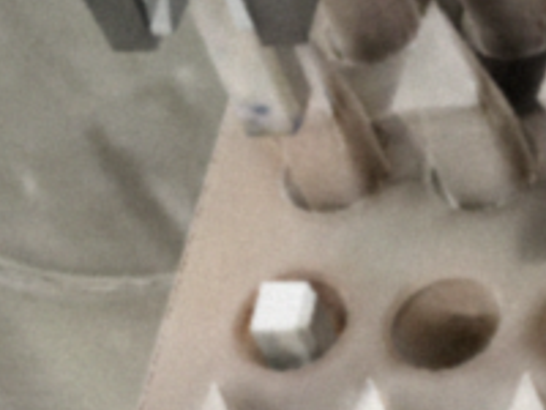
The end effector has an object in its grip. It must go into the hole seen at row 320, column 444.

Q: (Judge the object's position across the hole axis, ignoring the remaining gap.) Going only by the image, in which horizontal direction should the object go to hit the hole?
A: Rightward
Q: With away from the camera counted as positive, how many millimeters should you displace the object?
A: -9 mm
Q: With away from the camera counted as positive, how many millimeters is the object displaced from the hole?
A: 9 mm
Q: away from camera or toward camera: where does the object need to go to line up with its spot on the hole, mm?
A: toward camera, 9 mm
